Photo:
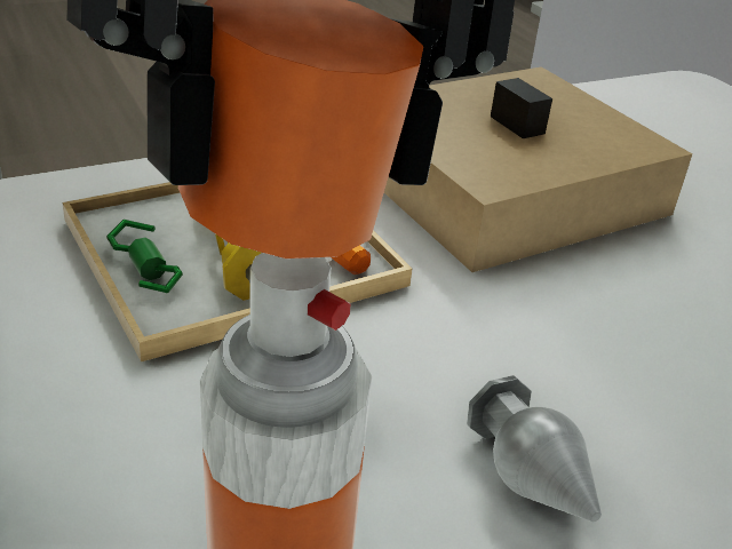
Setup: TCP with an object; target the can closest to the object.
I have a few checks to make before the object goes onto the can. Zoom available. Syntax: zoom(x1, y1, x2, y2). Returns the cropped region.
zoom(50, 0, 440, 390)
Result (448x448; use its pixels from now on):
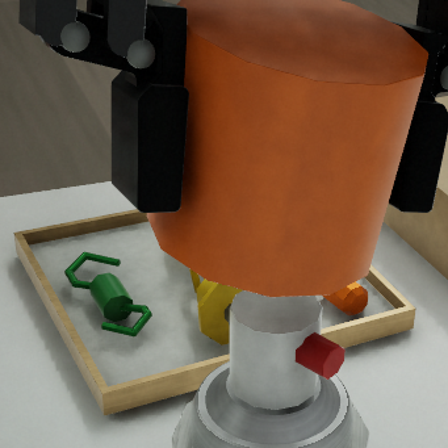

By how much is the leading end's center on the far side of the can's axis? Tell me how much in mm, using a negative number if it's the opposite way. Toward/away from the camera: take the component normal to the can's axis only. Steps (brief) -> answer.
Leading end at (263, 232), can at (276, 306)
Gap along the axis ≈ 18.1 mm
Pushed straight on, it lands at (261, 310)
Its miss has a component of 4.8 px nearer to the camera
Scale that way ≈ 2.87 px/mm
Offset = 4.8 / 2.87 = 1.7 mm
Final answer: -1.7

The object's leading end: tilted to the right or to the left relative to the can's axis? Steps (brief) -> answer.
Leading end at (263, 232)
30 mm back along its center line: (294, 84)
If it were straight, that would be at (266, 81)
The difference has a component of 27.3 px to the right
At about 5.84 px/mm, that's 27.3 / 5.84 = 4.7 mm
Its rear end leans asin(4.7 / 30) = 9° that way, so its leading end points to the left
Final answer: left

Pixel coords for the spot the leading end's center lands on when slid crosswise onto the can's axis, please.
(279, 228)
